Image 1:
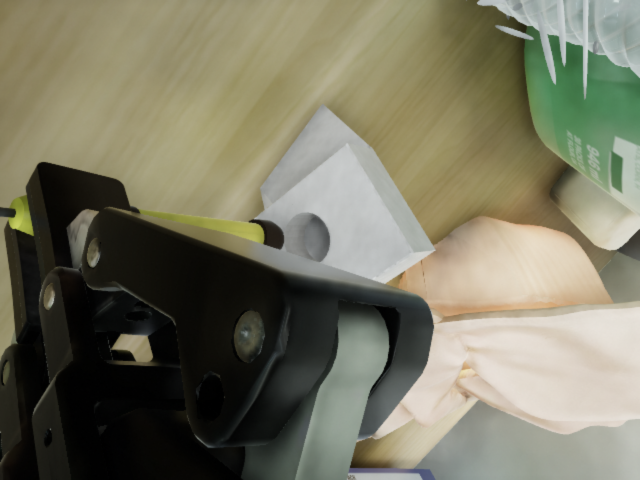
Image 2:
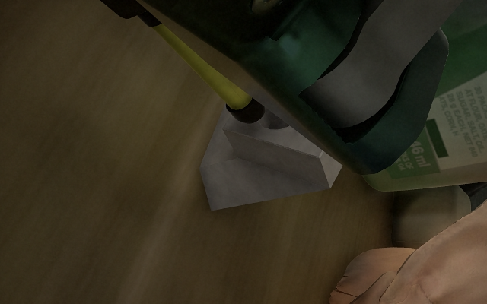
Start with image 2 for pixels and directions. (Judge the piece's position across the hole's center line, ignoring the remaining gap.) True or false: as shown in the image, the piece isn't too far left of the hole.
False

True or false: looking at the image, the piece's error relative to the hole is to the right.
False

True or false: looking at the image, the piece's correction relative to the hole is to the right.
True

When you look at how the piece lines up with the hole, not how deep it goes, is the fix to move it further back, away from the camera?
Yes

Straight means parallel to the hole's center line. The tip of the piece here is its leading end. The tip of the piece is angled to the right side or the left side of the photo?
It is angled to the right side.

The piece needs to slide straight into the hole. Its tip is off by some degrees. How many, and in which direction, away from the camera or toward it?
6 degrees, toward the camera.
